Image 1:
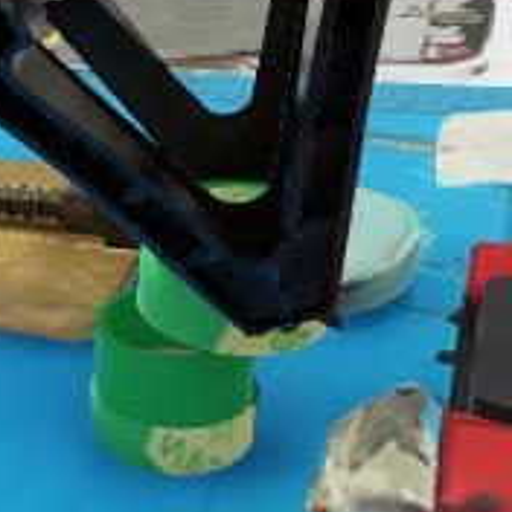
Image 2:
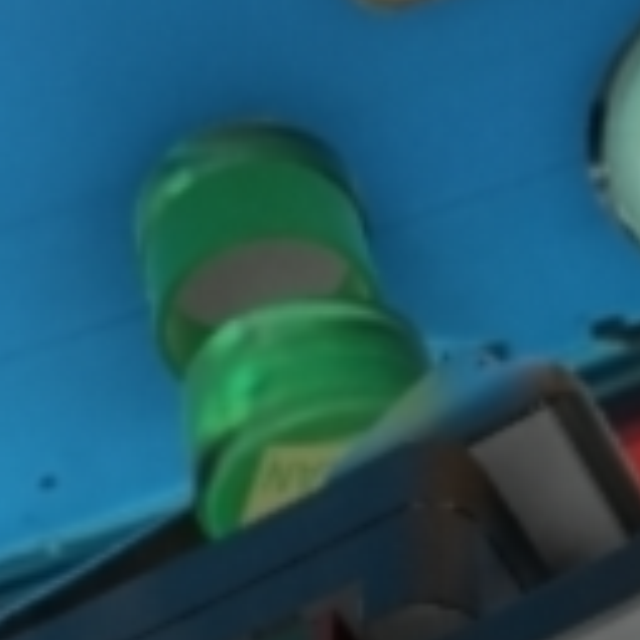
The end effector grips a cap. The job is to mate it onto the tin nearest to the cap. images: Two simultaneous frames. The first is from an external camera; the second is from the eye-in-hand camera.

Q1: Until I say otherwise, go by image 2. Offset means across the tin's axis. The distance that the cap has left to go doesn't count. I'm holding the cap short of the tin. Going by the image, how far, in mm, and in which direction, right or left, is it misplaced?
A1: 2.6 mm, right

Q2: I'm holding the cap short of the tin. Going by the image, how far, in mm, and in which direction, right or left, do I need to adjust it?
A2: 2.6 mm, left

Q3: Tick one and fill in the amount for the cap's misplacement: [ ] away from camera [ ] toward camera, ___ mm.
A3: Away from camera, 8.5 mm

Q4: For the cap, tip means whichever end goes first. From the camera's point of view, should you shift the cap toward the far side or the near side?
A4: The near side

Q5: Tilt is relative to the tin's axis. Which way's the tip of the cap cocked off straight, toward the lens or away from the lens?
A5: Toward
